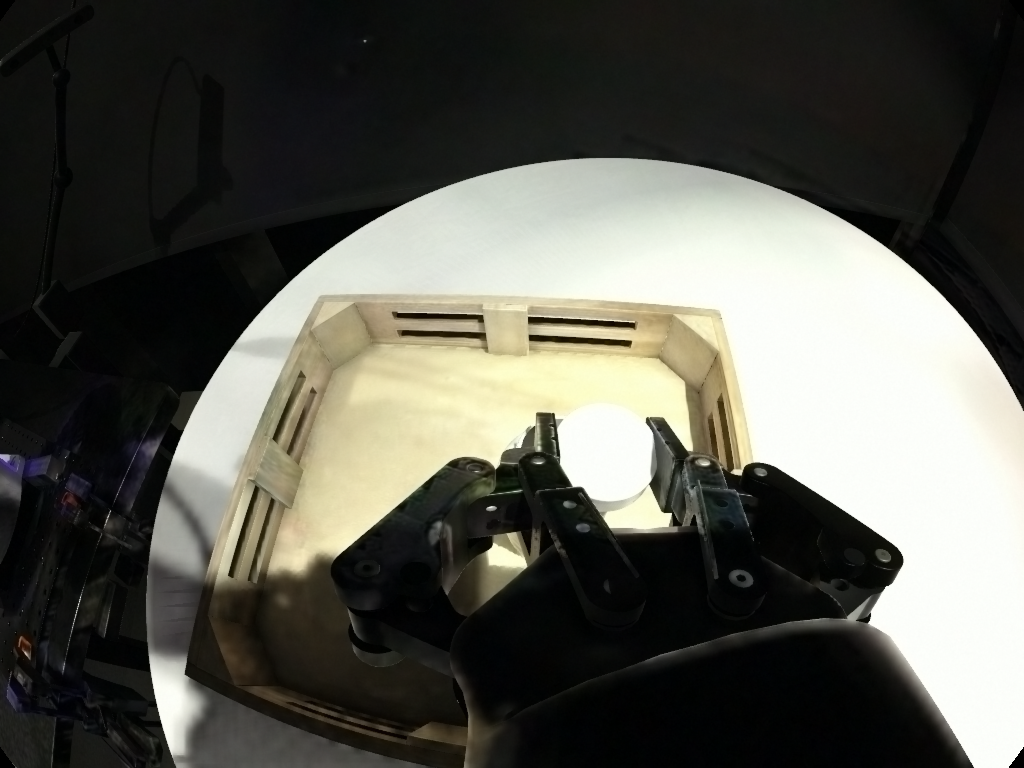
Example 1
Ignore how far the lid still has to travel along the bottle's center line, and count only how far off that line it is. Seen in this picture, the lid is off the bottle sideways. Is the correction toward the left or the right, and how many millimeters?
Toward the left, 16.8 mm

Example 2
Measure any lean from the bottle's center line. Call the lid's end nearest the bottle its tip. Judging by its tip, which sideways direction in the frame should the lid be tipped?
Right

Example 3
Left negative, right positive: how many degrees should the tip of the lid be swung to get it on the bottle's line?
3°

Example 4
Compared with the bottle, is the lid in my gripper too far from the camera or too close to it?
It's too close to the camera.

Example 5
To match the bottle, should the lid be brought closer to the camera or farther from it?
Farther
